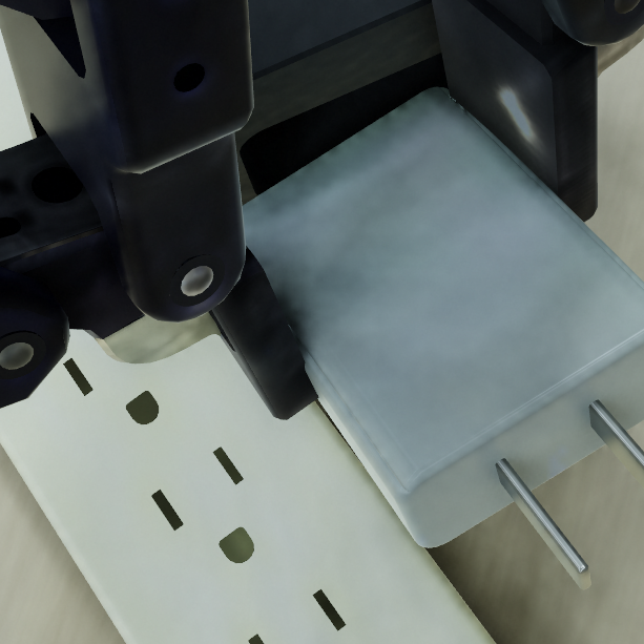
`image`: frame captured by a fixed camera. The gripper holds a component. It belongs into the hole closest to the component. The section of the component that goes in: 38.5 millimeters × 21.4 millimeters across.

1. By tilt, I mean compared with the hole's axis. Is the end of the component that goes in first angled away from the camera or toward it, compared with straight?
away

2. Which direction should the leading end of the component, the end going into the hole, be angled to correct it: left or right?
right

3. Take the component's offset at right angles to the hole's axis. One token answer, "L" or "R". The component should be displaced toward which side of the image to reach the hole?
R
